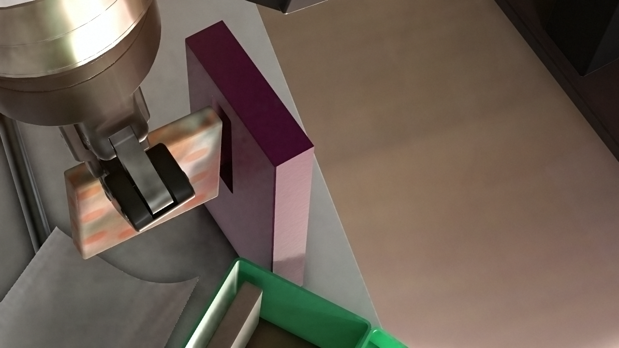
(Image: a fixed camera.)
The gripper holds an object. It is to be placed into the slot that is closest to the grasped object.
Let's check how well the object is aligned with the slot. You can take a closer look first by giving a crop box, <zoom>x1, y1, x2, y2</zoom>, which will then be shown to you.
<zoom>50, 70, 260, 280</zoom>
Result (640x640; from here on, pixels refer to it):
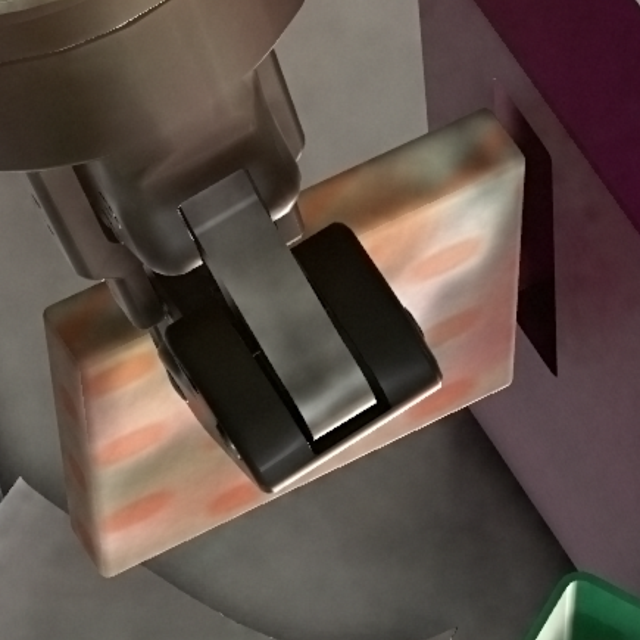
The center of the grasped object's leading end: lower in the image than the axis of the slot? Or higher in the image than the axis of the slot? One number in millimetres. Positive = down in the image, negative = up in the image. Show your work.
Leading end at (502, 248), slot at (526, 234)
Gap along the axis ≈ 4.6 mm
Pushed straight in, it lands at (527, 235)
Its miss has a component of 1.5 px down in the image
Scale that way ≈ 6.31 px/mm
Offset = 1.5 / 6.31 = 0.2 mm
=> 0.2
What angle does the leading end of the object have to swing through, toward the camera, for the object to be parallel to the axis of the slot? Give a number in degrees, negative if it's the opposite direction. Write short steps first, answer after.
Leading end at (502, 248)
50 mm back along its center line: (225, 387)
If it were straight, that would be at (224, 396)
The difference has a component of 3.3 px toward the camera
At about 1.04 px/mm, that's 3.3 / 1.04 = 3.2 mm
Its tail end leans asin(3.2 / 50) = 4° that way, so its leading end points away from the camera
=> 4
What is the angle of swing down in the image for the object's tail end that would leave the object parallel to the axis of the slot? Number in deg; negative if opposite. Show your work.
Leading end at (502, 248)
50 mm back along its center line: (225, 387)
If it were straight, that would be at (224, 396)
The difference has a component of 7.1 px up in the image
At about 6.49 px/mm, that's 7.1 / 6.49 = 1.1 mm
Its tail end leans asin(1.1 / 50) = 1° that way, so its leading end points down in the image
=> 1
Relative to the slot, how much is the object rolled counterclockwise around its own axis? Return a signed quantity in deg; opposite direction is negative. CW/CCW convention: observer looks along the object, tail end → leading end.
1
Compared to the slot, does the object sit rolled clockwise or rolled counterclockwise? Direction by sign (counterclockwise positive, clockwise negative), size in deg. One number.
1
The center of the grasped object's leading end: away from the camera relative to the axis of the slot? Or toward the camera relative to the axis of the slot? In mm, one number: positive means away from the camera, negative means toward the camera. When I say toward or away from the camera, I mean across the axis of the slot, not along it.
-0.1
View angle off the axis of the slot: 76°
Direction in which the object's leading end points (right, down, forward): [0.83, -0.43, 0.35]
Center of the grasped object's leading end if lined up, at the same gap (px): (501, 247)
